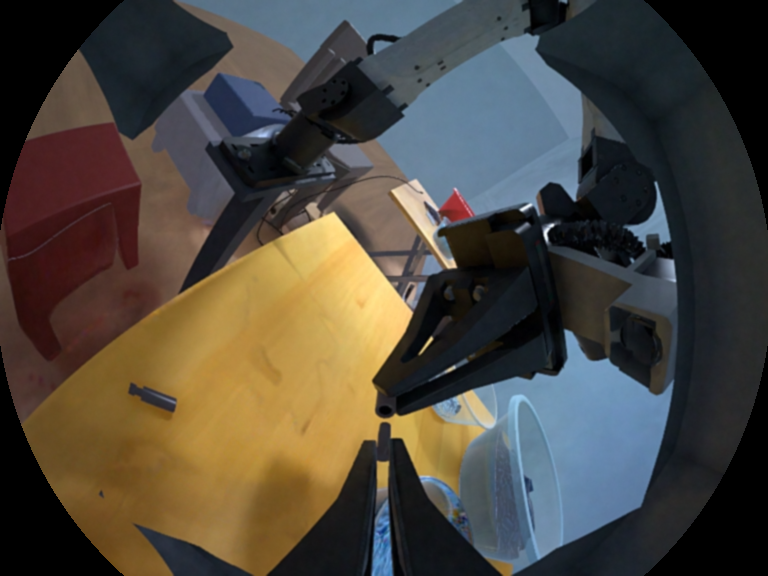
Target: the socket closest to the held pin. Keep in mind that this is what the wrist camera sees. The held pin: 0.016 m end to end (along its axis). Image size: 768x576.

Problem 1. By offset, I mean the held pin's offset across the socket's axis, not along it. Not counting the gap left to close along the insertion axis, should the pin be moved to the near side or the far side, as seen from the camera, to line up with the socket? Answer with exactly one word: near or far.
near
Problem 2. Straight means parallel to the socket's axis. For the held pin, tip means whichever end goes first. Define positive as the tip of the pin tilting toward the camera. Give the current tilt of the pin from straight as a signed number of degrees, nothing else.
10
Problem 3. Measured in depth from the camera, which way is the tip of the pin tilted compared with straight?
Toward the camera
